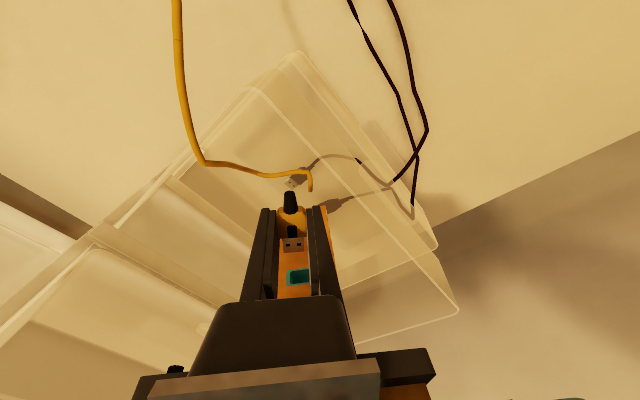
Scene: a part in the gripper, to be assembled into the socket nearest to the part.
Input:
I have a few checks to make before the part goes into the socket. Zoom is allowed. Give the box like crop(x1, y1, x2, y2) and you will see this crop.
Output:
crop(230, 130, 390, 290)
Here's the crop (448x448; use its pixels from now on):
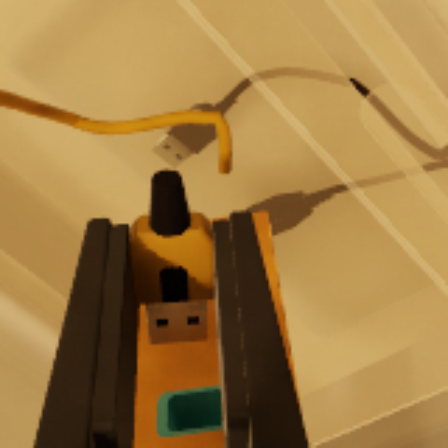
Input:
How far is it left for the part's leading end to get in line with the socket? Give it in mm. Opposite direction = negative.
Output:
-2.5
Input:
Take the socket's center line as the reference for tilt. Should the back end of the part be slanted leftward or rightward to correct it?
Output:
It should be slanted leftward.
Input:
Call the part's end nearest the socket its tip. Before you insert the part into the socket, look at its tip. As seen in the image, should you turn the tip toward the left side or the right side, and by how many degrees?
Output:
The right side, 6 degrees
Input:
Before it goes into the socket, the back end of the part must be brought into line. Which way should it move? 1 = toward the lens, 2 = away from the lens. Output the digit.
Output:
2
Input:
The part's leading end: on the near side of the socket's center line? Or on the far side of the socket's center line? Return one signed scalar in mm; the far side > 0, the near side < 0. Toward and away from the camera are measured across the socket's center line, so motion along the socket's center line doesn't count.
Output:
7.1
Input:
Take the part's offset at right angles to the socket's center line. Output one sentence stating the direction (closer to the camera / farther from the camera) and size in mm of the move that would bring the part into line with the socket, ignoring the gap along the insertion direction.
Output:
Move it 7.1 mm closer to the camera.
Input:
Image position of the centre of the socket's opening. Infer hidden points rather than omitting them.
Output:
x=209, y=408
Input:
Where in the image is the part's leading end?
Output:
x=179, y=334
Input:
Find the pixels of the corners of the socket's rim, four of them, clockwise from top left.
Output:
x=167, y=396, x=249, y=384, x=253, y=420, x=166, y=432
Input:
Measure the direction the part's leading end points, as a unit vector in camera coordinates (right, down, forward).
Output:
[-0.01, 0.81, 0.59]
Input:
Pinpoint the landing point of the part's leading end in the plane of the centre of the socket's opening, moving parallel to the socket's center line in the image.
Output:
x=191, y=385
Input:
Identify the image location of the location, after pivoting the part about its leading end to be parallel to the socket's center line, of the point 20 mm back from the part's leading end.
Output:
x=161, y=261
